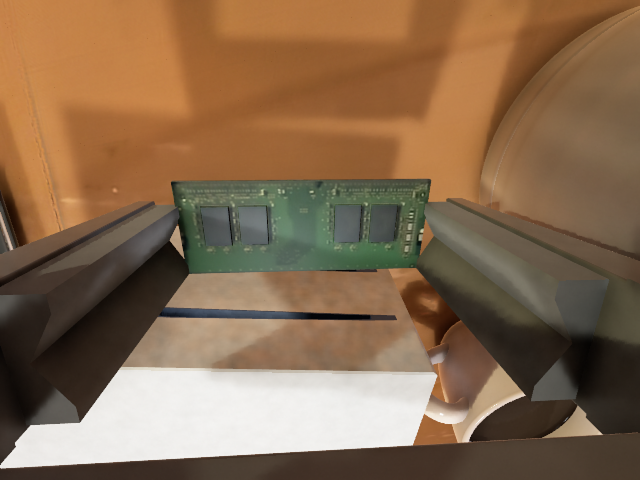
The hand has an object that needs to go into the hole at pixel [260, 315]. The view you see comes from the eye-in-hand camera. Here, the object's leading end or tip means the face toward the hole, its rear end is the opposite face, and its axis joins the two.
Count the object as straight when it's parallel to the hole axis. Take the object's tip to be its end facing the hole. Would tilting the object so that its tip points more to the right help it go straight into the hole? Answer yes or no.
no
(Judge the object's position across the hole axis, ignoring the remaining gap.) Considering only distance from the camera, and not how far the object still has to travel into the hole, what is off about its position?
It is too far from the camera
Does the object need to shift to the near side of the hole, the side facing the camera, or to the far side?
near
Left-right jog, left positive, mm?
13.0 mm
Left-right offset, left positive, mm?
-13.0 mm
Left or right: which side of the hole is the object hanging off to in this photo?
right
